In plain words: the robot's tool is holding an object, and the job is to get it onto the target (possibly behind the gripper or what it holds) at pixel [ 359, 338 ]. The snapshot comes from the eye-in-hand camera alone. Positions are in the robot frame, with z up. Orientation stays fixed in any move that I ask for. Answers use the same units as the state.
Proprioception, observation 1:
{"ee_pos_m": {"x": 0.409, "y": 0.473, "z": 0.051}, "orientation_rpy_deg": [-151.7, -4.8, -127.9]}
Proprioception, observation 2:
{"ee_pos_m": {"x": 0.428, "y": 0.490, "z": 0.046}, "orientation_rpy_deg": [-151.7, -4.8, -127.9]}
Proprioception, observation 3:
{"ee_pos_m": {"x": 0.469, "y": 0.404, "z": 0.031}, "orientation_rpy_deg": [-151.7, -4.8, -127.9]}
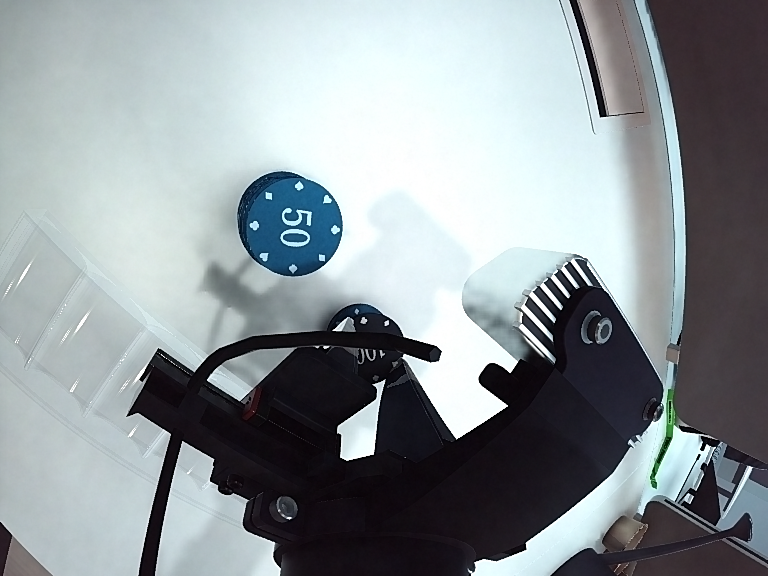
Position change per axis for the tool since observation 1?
{"x": 0.060, "y": -0.069, "z": -0.020}
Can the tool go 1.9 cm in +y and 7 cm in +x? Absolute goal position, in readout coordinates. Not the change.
{"x": 0.539, "y": 0.423, "z": 0.031}
